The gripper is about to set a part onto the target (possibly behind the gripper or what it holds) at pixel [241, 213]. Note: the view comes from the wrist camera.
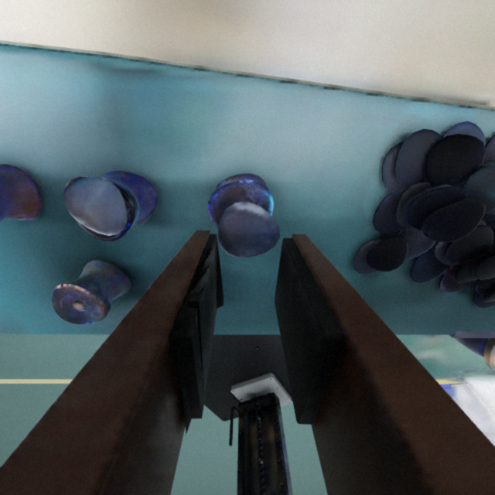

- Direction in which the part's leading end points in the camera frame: [-0.01, -0.54, 0.84]
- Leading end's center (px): (247, 231)
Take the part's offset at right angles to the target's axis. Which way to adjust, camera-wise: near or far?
Near.
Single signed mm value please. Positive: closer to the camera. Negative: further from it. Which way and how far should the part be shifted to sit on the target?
3.7
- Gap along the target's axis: 8.2 mm
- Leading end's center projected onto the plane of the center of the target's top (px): (247, 223)
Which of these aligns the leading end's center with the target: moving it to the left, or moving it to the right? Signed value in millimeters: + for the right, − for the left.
-2.0
